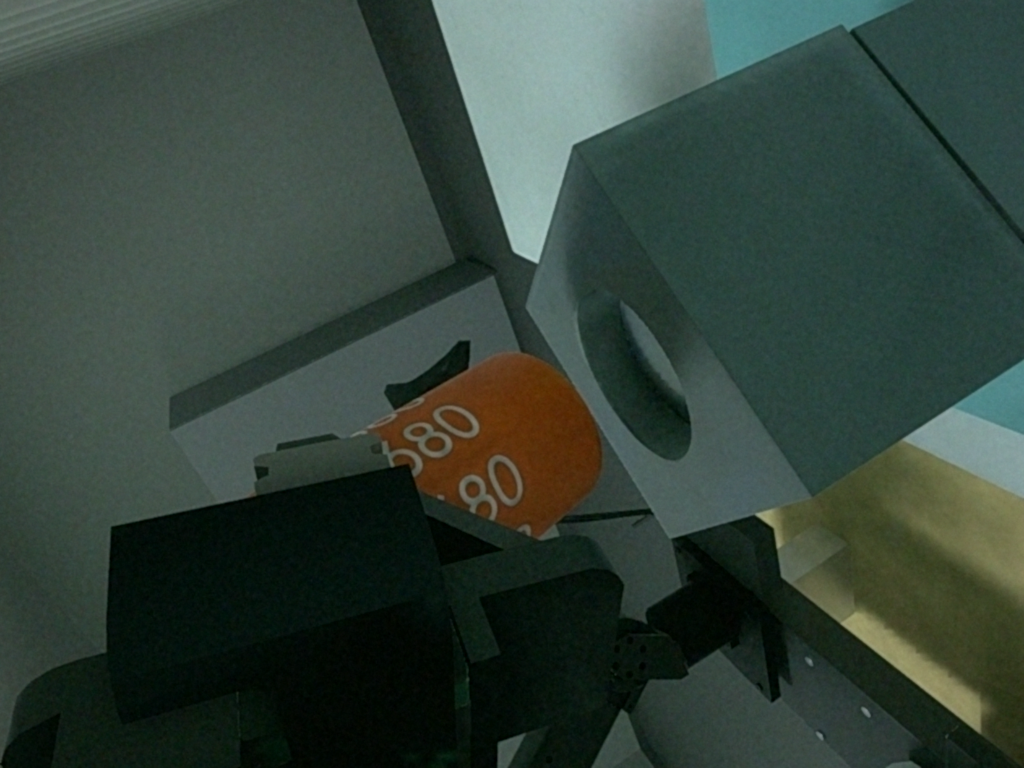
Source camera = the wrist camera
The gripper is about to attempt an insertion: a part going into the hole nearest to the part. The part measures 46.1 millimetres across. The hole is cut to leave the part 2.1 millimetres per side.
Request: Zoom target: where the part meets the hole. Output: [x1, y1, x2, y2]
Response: [300, 160, 770, 630]
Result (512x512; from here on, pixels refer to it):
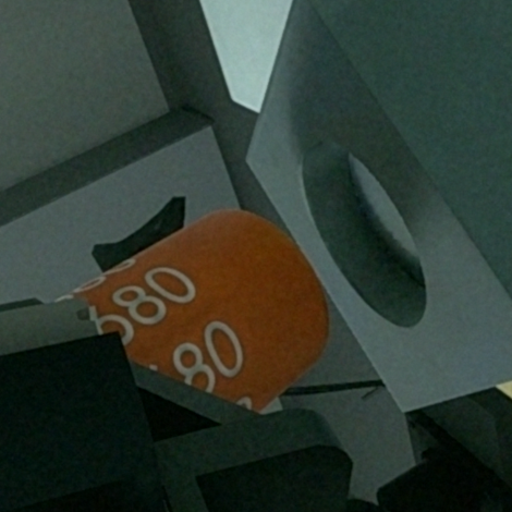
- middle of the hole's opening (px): (359, 235)
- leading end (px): (255, 292)
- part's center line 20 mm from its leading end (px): (201, 330)
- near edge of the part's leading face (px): (309, 258)
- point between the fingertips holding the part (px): (32, 398)
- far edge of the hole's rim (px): (328, 252)
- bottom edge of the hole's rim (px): (410, 326)
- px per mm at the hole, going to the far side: 1.6
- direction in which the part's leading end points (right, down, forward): [0.65, -0.40, 0.64]
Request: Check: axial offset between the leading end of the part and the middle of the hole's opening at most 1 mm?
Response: no
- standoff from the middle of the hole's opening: 27.6 mm
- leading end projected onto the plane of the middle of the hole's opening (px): (345, 243)
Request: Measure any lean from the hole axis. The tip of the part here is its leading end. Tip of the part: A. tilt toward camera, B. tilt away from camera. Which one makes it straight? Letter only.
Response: A
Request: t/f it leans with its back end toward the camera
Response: true
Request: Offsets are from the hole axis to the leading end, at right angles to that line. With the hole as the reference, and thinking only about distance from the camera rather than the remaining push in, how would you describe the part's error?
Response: Further from the camera than the target
